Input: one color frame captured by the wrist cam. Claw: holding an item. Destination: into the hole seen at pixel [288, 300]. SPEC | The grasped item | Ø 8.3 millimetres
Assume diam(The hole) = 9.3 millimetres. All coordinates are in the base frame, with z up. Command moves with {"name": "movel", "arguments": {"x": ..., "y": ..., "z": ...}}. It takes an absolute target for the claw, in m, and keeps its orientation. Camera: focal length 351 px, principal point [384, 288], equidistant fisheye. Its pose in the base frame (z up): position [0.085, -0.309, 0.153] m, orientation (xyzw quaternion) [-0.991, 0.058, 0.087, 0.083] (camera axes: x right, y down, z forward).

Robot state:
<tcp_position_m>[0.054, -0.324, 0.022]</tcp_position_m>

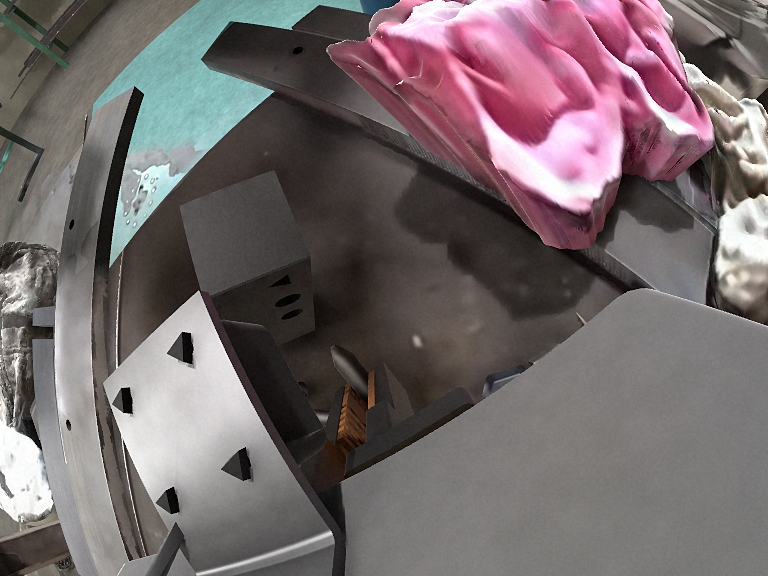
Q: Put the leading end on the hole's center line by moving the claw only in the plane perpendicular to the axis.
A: {"name": "movel", "arguments": {"x": 0.052, "y": -0.325, "z": 0.040}}
